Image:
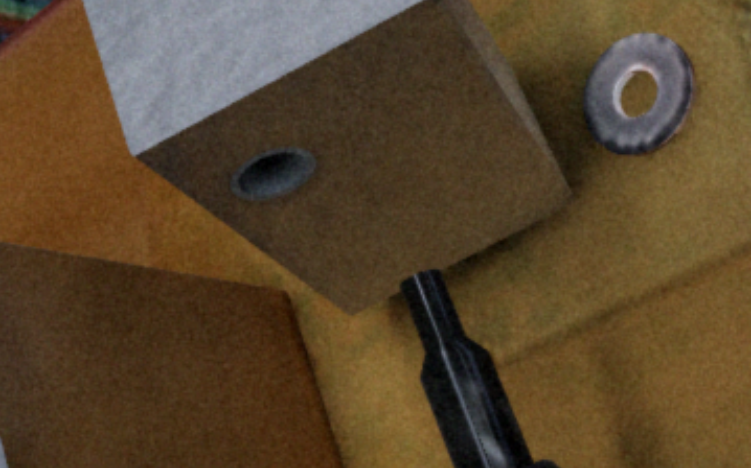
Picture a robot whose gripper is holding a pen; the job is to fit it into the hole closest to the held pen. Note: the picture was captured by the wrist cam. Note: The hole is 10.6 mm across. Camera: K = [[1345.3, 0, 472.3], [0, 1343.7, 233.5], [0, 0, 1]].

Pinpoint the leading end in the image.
[420, 279]
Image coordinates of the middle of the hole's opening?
[273, 174]
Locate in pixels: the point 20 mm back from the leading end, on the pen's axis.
[473, 413]
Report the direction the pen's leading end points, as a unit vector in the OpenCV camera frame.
[-0.36, -0.88, 0.30]
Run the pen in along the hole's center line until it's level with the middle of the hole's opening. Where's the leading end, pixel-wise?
[354, 117]
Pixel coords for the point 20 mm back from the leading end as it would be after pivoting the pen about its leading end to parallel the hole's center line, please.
[472, 407]
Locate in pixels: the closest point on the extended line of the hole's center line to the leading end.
[332, 335]
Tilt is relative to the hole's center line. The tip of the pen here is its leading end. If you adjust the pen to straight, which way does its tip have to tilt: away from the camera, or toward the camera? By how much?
Away from the camera, 8.8 degrees
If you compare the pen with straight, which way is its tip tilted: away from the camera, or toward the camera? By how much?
Toward the camera, 8.8 degrees
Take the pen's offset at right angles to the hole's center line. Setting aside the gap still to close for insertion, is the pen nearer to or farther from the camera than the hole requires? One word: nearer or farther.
nearer
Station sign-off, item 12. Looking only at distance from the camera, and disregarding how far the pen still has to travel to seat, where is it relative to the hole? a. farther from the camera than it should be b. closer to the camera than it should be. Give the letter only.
b
